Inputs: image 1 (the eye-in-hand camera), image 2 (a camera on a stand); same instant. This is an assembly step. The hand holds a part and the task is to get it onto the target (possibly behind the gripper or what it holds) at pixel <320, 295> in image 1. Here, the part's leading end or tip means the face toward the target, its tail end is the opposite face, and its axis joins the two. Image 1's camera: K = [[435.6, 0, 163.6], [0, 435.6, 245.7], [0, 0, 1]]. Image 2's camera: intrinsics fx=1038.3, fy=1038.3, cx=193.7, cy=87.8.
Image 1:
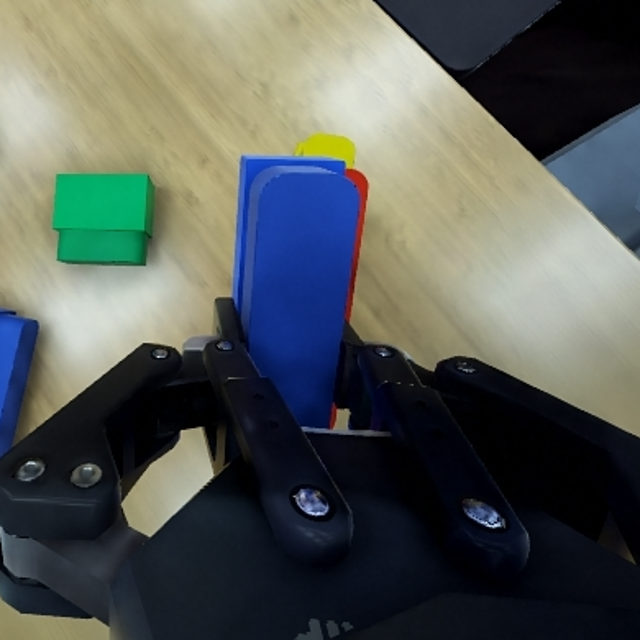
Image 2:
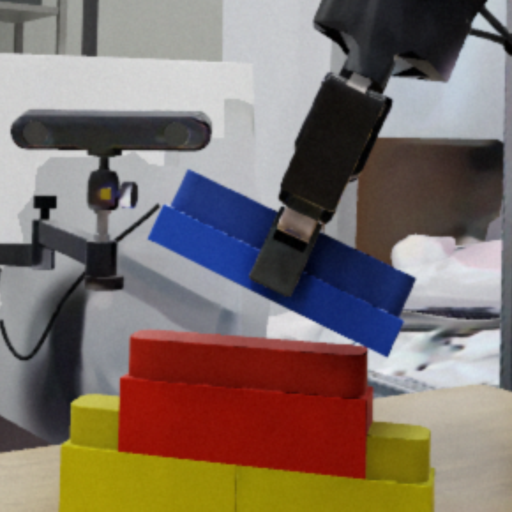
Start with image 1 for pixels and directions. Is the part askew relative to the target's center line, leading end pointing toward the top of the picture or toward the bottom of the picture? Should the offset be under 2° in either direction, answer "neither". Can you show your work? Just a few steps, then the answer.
Leading end at (270, 318)
30 mm back along its center line: (285, 357)
If it were straight, that would be at (279, 320)
The difference has a component of 37.5 px toward the bottom of the picture
At about 3.09 px/mm, that's 37.5 / 3.09 = 12.1 mm
Its tail end leans asin(12.1 / 30) = 24° that way, so its leading end points toward the top of the picture
=> up
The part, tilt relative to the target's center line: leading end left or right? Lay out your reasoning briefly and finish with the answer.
Leading end at (270, 318)
30 mm back along its center line: (285, 357)
If it were straight, that would be at (279, 320)
The difference has a component of 5.4 px right
At about 3.11 px/mm, that's 5.4 / 3.11 = 1.7 mm
Its tail end leans asin(1.7 / 30) = 3° that way, so its leading end points left
=> left
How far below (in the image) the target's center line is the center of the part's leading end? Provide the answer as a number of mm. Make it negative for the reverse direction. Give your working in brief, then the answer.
Leading end at (270, 318), target at (320, 295)
Gap along the axis ≈ 27.7 mm
Pushed straight on, it lands at (264, 317)
Its miss has a component of 21.6 px toward the bottom of the picture
Scale that way ≈ 2.21 px/mm
Offset = 21.6 / 2.21 = 9.8 mm
=> 9.8
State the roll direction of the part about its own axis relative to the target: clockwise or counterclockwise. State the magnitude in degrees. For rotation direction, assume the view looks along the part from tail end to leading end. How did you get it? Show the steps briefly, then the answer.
Across its leading end, its midline runs from (230, 317) to (310, 320)
Matched to the target, that would run from (231, 312) to (309, 325)
So it's rolled about 8° counterclockwise
=> counterclockwise, 8°
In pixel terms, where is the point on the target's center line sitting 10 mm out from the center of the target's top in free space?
(325, 295)
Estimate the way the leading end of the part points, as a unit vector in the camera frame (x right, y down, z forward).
[0.07, -0.27, 0.96]
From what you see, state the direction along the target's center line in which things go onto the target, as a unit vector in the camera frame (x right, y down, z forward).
[0.14, 0.15, 0.98]
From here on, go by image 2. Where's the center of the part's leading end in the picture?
(266, 295)
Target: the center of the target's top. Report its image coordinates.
(246, 341)
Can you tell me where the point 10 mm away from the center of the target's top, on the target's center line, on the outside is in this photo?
(247, 322)
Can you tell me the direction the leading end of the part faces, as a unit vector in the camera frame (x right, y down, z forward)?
[-0.43, 0.90, -0.07]
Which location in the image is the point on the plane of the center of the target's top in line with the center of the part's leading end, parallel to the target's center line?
(265, 352)
